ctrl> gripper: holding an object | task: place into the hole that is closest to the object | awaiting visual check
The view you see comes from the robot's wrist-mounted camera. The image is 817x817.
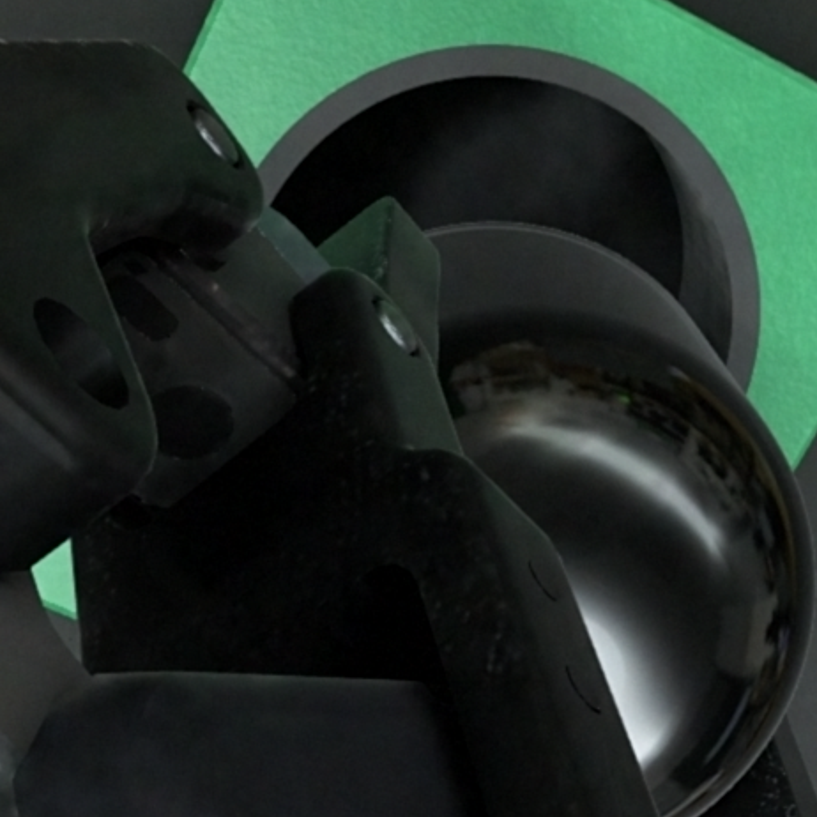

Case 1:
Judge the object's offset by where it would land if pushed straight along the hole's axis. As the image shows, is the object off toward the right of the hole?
No
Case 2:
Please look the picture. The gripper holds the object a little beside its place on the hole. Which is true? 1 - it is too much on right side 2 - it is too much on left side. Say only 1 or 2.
2
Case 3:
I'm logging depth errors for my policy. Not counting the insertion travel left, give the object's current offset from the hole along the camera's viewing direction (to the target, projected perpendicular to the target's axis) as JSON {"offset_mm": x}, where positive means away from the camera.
{"offset_mm": 12}
